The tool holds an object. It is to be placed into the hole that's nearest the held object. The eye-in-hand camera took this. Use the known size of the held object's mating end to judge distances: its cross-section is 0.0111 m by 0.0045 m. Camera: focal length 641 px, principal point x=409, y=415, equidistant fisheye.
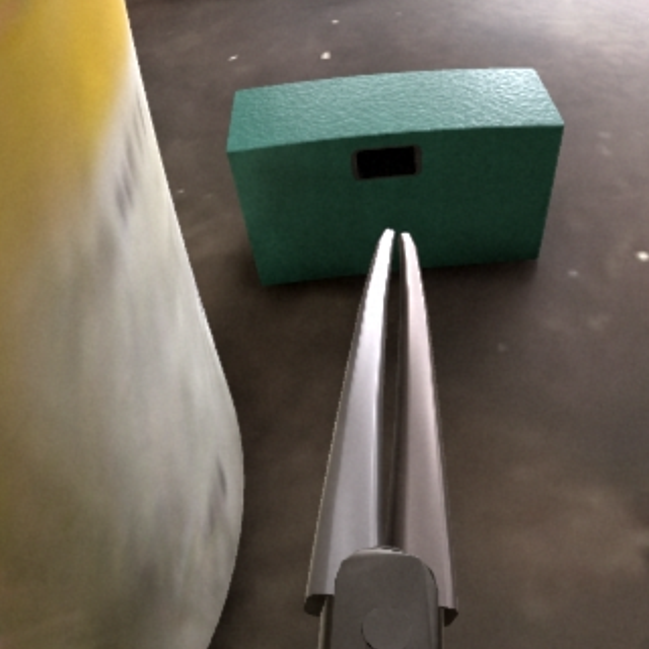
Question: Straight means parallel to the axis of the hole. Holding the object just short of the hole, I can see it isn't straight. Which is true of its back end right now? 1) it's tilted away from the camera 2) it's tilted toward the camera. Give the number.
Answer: 2
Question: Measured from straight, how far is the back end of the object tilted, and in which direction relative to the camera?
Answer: 10°, toward the camera
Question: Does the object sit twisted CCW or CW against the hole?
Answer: It sits twisted 14° CW.
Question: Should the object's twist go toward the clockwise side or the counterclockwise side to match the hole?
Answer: counterclockwise
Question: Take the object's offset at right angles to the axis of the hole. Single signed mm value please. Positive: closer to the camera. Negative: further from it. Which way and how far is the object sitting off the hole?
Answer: 3
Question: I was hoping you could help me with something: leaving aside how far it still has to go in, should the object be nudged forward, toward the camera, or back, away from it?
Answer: back
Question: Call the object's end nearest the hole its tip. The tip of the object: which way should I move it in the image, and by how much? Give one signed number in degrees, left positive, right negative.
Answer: 6°
